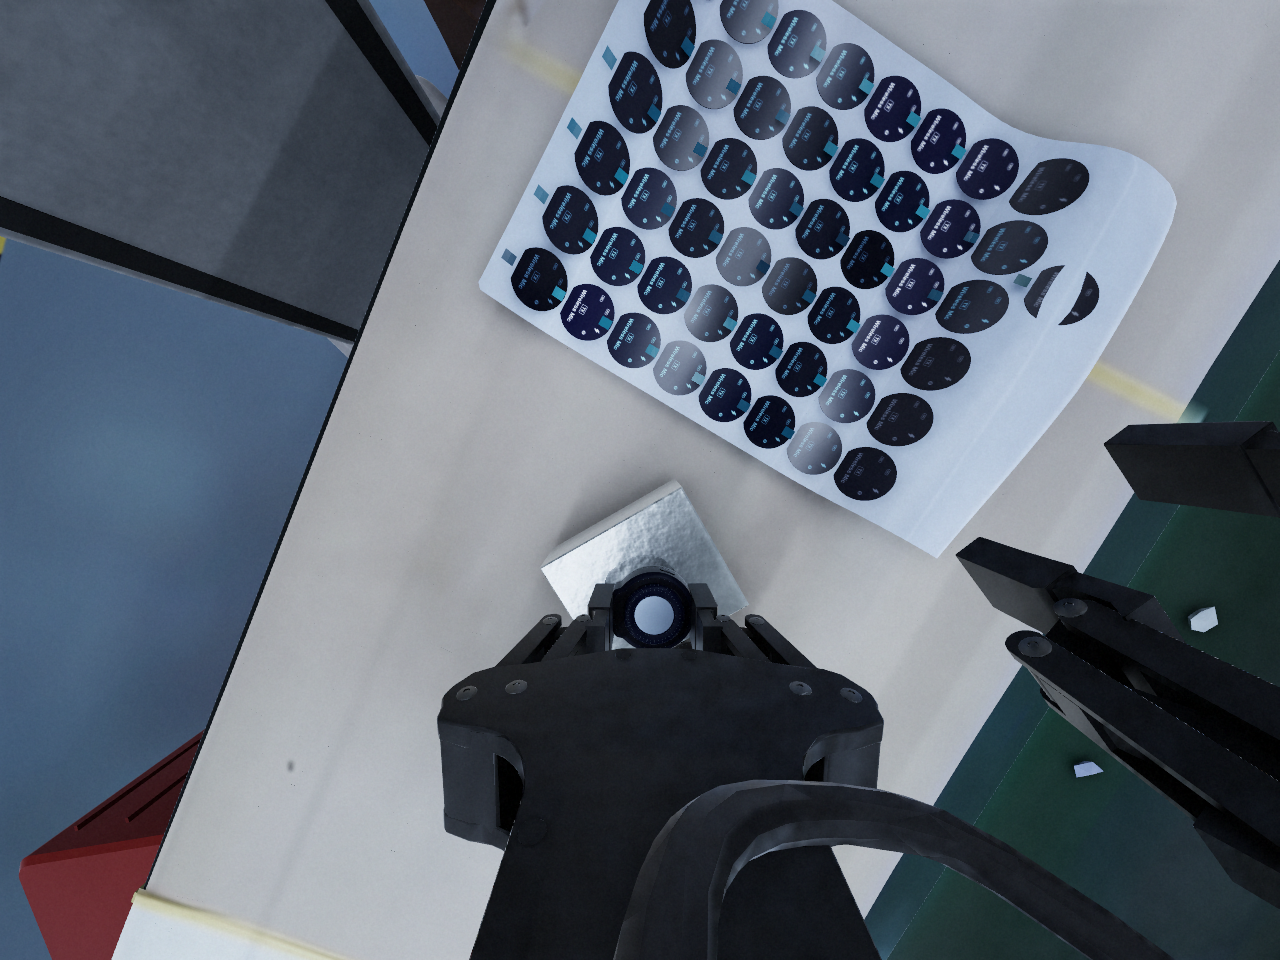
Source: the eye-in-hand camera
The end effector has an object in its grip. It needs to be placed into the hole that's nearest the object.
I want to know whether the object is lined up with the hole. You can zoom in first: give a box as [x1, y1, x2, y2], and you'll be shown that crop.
[570, 520, 730, 680]
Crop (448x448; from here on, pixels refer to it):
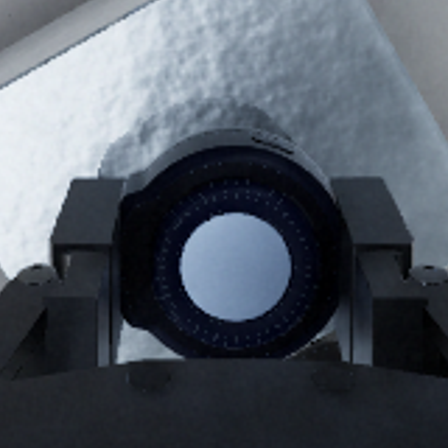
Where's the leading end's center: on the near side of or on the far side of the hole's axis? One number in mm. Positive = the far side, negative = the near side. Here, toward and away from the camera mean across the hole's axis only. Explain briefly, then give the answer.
Leading end at (226, 231), hole at (203, 198)
Gap along the axis ≈ 19.5 mm
Pushed straight in, it lands at (220, 176)
Its miss has a component of 19.9 px to the near side
Scale that way ≈ 6.23 px/mm
Offset = 19.9 / 6.23 = 3.2 mm
Answer: -3.2
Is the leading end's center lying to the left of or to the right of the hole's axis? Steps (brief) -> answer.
Leading end at (226, 231), hole at (203, 198)
Gap along the axis ≈ 19.5 mm
Pushed straight in, it lands at (220, 176)
Its miss has a component of 18.9 px right
Scale that way ≈ 6.49 px/mm
Offset = 18.9 / 6.49 = 2.9 mm
Answer: right
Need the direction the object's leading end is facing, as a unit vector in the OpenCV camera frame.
[0.00, -0.06, 1.00]
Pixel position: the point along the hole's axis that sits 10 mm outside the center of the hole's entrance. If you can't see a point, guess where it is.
(204, 225)
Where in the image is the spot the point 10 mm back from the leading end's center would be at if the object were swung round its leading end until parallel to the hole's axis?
(229, 265)
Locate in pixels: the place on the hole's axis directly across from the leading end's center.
(206, 255)
